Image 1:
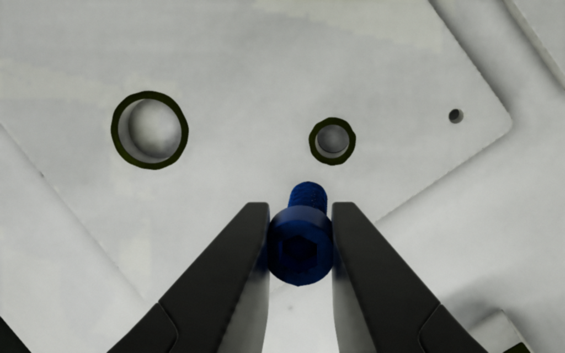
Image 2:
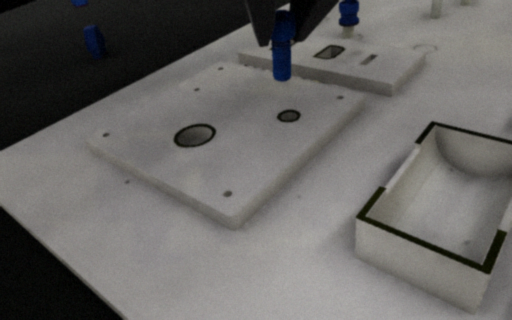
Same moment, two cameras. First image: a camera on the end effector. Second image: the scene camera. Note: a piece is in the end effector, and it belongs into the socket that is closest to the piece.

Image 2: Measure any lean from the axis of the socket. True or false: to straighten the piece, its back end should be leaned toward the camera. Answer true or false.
false
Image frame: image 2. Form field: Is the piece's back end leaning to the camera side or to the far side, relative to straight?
The back end leans 6° to the camera side.
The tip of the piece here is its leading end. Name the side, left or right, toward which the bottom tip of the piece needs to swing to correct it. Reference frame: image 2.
right
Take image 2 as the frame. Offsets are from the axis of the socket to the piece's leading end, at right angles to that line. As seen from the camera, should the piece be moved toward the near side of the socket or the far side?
far
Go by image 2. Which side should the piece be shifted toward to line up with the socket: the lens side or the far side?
the far side
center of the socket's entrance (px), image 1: (332,141)
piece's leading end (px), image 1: (308,198)
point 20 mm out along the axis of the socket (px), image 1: (328,155)
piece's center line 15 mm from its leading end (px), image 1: (304,224)
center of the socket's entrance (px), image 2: (288,115)
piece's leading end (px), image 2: (282,76)
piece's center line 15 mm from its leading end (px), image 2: (280,46)
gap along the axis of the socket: 27 mm
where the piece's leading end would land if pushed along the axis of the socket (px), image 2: (286,125)
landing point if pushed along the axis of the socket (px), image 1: (316,173)
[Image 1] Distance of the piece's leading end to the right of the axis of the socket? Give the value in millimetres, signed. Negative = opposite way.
-4
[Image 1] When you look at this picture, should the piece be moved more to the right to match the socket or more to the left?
right
